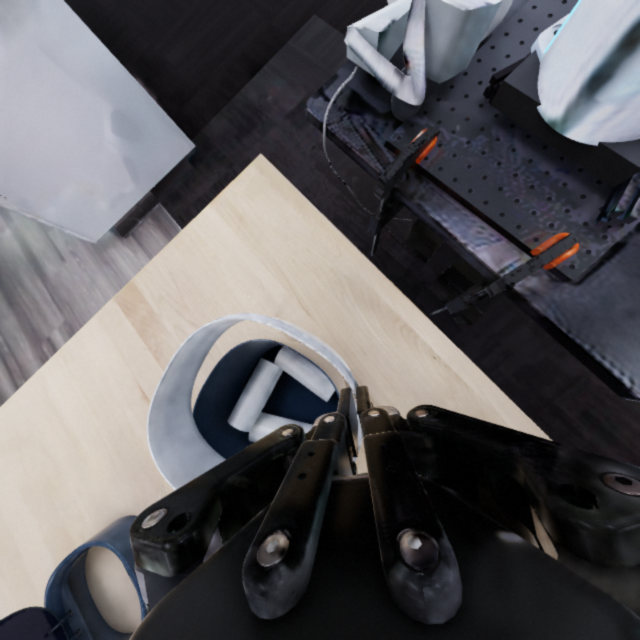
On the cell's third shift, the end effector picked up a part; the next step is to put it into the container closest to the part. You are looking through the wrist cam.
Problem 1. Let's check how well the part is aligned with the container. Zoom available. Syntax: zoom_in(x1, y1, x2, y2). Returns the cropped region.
zoom_in(160, 220, 540, 600)
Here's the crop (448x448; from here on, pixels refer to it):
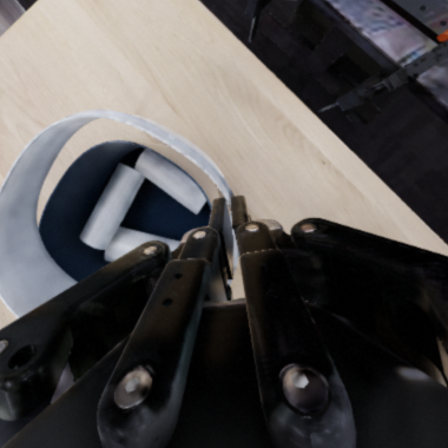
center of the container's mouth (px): (122,234)
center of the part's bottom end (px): (130,214)
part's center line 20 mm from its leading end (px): (119,228)
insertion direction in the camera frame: [0.16, 0.11, 0.98]
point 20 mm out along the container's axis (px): (110,243)
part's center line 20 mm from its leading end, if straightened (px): (117,222)
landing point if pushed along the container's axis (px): (142,206)
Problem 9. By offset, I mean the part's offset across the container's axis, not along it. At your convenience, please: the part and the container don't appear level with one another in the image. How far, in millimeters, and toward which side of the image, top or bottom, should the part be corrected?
Toward the bottom, 21 mm
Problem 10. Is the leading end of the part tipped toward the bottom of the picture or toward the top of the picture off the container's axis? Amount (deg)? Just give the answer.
9.9 degrees up
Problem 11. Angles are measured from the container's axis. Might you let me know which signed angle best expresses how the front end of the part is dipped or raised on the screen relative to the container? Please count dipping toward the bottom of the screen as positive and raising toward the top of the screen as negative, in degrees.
-9.9°
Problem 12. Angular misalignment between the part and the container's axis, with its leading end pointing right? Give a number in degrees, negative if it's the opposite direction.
-2.9
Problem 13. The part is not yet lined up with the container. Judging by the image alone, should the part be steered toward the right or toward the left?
Toward the left
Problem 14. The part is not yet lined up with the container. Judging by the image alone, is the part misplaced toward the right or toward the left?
Toward the right
